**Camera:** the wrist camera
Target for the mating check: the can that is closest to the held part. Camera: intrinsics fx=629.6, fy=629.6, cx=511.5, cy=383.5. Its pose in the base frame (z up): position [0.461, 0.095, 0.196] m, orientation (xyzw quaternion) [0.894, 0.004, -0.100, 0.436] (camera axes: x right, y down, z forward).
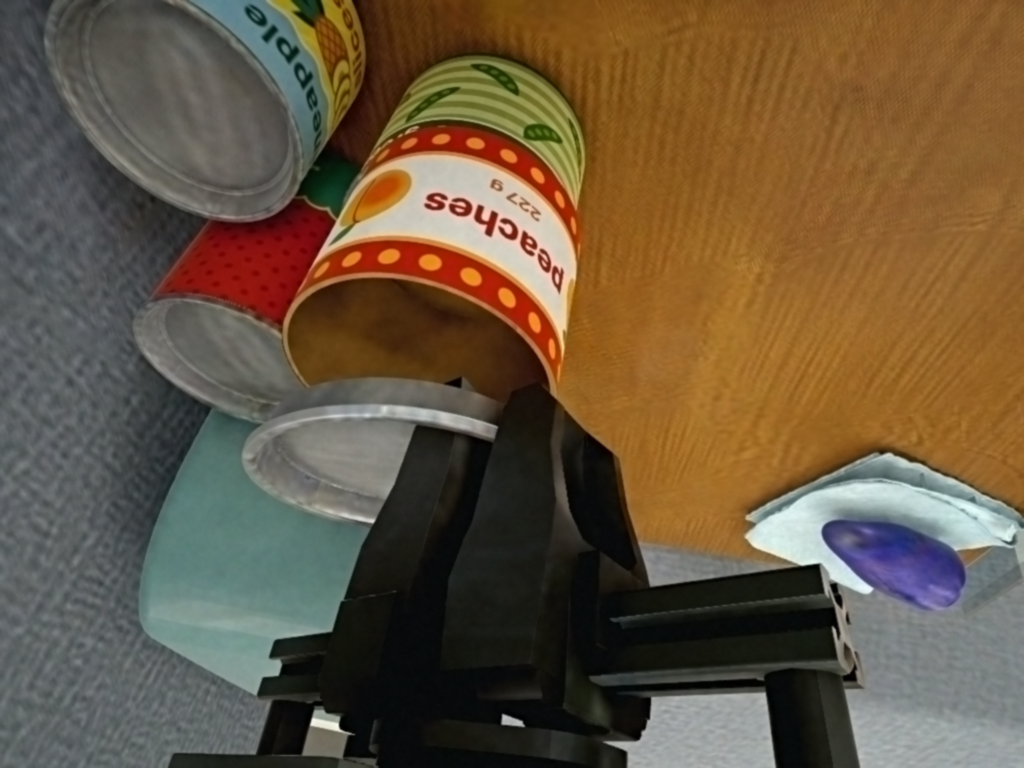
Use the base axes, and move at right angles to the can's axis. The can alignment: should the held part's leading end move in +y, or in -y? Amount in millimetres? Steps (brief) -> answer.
Move right ≈ -3.7 mm, along [0.93, -0.37, 0.00]
Move away from the camera ≈ 0.2 mm, along [-0.37, -0.93, 0.00]
y: -3.7 × -0.37 + 0.2 × -0.93 = 1.2 mm
Final answer: 1.2 mm +y
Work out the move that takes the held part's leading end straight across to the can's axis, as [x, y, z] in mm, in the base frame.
[-3.5, 1.3, 0.0]
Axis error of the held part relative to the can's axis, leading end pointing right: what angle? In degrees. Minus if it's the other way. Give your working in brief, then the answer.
Leading end at (412, 447)
10 mm back along its center line: (406, 490)
If it were straight, that would be at (399, 487)
The difference has a component of 7.9 px right
At about 4.78 px/mm, that's 7.9 / 4.78 = 1.7 mm
Its tail end leans asin(1.7 / 10) = 10° that way, so its leading end points left
Final answer: -10
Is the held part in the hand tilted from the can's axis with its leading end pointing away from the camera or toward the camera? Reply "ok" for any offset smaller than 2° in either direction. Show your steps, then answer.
Leading end at (412, 447)
10 mm back along its center line: (406, 490)
If it were straight, that would be at (399, 487)
The difference has a component of 1.7 px away from the camera
At about 2.07 px/mm, that's 1.7 / 2.07 = 0.8 mm
Its tail end leans asin(0.8 / 10) = 5° that way, so its leading end points toward the camera
Final answer: Toward
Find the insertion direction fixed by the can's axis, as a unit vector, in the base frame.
[0.00, 0.00, -1.00]
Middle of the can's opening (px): (418, 377)
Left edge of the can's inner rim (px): (286, 333)
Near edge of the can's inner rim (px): (447, 289)
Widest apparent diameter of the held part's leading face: 283 px
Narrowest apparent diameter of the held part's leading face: 115 px
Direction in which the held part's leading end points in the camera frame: [0.05, -0.86, 0.50]
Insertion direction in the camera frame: [0.18, -0.78, 0.60]
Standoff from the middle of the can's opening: 18.5 mm
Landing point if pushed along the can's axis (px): (434, 382)
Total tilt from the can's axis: 11°
